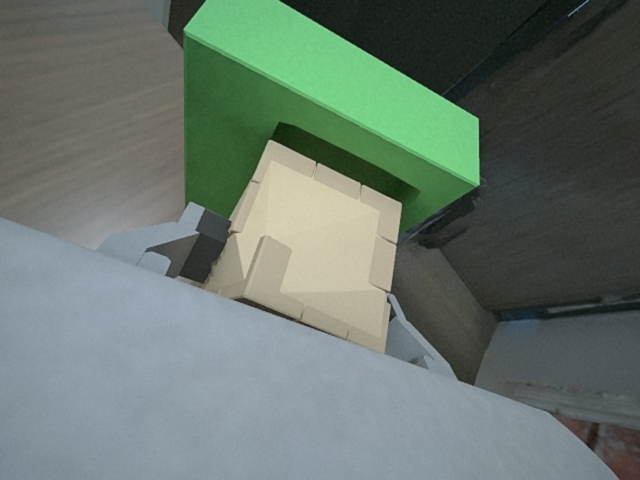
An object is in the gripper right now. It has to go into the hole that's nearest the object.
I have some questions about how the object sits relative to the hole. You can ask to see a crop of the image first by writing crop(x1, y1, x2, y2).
crop(190, 30, 510, 350)
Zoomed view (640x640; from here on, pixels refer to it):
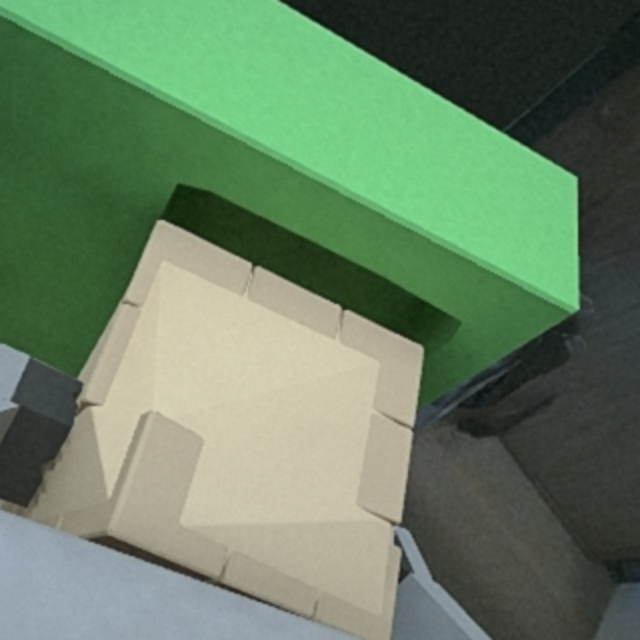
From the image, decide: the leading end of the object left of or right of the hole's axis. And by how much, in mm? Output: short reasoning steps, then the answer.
Leading end at (245, 351), hole at (267, 334)
Gap along the axis ≈ 2.8 mm
Pushed straight in, it lands at (248, 341)
Its miss has a component of 16.5 px left
Scale that way ≈ 4.63 px/mm
Offset = 16.5 / 4.63 = 3.6 mm
=> left, 3.6 mm
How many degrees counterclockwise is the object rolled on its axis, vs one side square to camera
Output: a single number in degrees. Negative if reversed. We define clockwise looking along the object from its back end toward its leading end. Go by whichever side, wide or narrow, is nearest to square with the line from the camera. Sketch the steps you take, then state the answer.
Across its leading end, its midline runs from (126, 298) to (352, 399)
Square to the camera, that would run from (123, 315) to (364, 387)
So it's rolled about 13° clockwise
=> -13
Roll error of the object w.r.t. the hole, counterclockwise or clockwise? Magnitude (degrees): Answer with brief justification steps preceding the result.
Across its leading end, its midline runs from (126, 298) to (352, 399)
Matched to the hole, that would run from (125, 300) to (353, 398)
So it's rolled about 1° clockwise
=> clockwise, 1°
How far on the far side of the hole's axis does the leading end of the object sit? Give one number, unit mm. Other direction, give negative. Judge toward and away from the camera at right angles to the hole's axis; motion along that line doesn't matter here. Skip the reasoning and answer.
4.4
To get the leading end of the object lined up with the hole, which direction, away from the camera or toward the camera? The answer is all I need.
toward
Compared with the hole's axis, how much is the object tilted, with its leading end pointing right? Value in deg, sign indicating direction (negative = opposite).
0
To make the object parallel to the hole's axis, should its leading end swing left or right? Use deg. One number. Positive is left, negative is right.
0
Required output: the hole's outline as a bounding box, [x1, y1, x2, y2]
[110, 171, 475, 432]
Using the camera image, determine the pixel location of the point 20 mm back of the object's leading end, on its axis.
(221, 432)
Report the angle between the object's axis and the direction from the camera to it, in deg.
58°
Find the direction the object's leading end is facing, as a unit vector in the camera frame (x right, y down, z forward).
[0.23, -0.86, 0.45]
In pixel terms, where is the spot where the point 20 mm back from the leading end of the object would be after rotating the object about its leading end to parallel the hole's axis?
(221, 431)
